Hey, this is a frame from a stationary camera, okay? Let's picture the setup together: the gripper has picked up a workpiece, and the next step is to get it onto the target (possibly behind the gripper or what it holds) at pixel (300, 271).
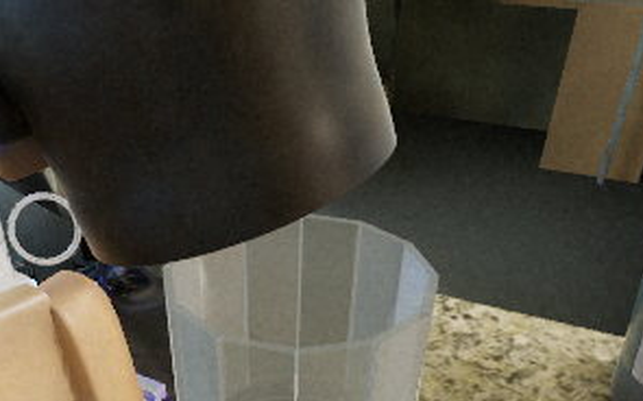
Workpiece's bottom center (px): (239, 186)
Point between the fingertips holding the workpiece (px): (196, 100)
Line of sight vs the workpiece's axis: 75 degrees
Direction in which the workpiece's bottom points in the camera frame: [0.33, 0.81, 0.49]
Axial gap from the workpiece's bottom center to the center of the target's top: 10.6 mm
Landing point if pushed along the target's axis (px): (241, 251)
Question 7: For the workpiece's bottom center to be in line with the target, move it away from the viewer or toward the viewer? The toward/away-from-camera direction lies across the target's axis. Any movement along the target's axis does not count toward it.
Toward
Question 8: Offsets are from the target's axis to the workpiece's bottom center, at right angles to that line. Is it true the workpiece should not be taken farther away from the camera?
Yes
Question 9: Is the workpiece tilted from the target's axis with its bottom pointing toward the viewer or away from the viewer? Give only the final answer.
Toward
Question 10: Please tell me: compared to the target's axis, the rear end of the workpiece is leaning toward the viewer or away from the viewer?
Away
